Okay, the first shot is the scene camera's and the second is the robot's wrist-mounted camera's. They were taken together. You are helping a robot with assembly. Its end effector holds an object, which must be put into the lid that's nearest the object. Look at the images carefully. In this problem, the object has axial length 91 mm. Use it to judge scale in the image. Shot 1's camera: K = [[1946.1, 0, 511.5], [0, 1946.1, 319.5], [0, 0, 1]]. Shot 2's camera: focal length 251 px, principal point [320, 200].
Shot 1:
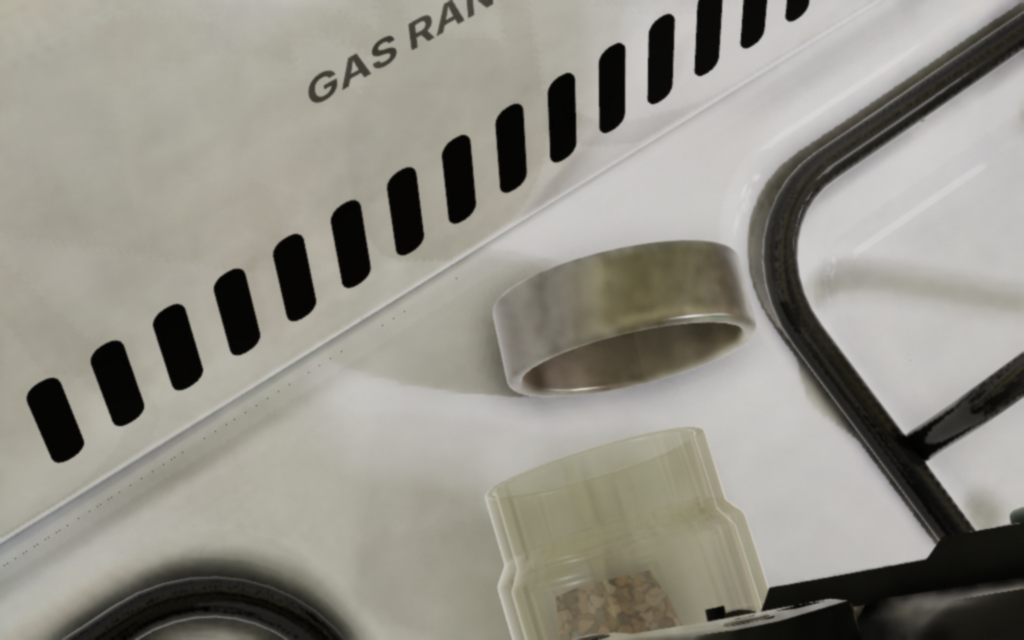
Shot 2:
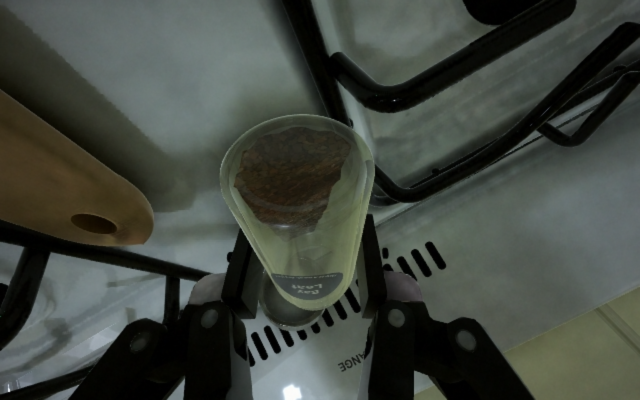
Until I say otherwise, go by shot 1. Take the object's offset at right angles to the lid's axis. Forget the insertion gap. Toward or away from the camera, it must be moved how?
Away from the camera

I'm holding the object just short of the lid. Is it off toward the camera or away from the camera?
It's off toward the camera.

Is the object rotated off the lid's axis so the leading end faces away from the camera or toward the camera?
toward

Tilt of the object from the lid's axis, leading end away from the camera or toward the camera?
toward

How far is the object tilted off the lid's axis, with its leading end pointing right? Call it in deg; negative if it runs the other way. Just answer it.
-4.4

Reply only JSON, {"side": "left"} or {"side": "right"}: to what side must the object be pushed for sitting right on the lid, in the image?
{"side": "right"}

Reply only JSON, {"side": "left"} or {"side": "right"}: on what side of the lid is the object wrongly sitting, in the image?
{"side": "left"}
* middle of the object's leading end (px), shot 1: [594, 463]
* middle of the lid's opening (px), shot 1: [632, 360]
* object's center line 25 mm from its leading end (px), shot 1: [639, 608]
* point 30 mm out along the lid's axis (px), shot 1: [672, 530]
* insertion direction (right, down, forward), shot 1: [-0.21, -0.94, 0.25]
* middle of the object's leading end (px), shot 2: [314, 274]
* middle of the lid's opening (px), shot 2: [293, 287]
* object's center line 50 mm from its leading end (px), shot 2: [307, 231]
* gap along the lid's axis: 17.0 mm
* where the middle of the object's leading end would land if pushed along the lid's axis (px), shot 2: [313, 284]
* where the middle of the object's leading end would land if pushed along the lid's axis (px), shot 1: [572, 365]
